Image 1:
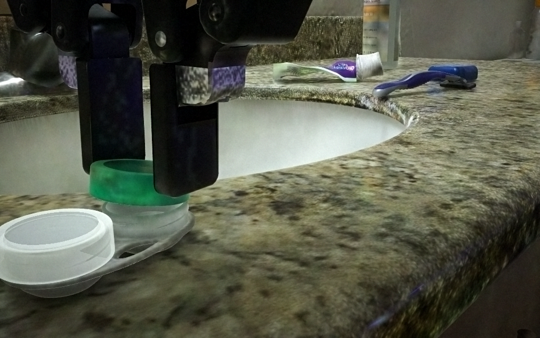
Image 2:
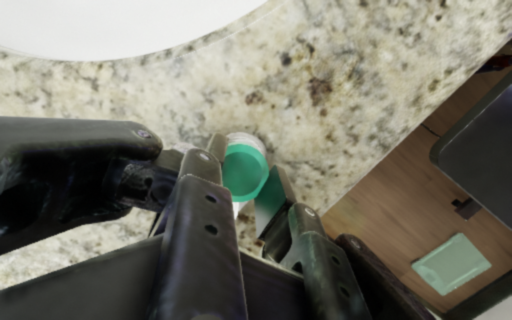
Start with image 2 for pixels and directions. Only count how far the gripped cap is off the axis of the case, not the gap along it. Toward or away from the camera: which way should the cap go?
Toward the camera

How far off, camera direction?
2.4 mm too far from the camera.

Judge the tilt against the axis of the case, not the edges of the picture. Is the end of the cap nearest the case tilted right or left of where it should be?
left

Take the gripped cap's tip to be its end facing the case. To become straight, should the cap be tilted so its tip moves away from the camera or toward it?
It should be tilted so its tip moves toward the camera.

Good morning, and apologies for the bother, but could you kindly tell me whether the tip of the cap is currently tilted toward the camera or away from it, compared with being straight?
Away

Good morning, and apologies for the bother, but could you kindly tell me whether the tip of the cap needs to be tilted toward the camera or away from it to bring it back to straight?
Toward
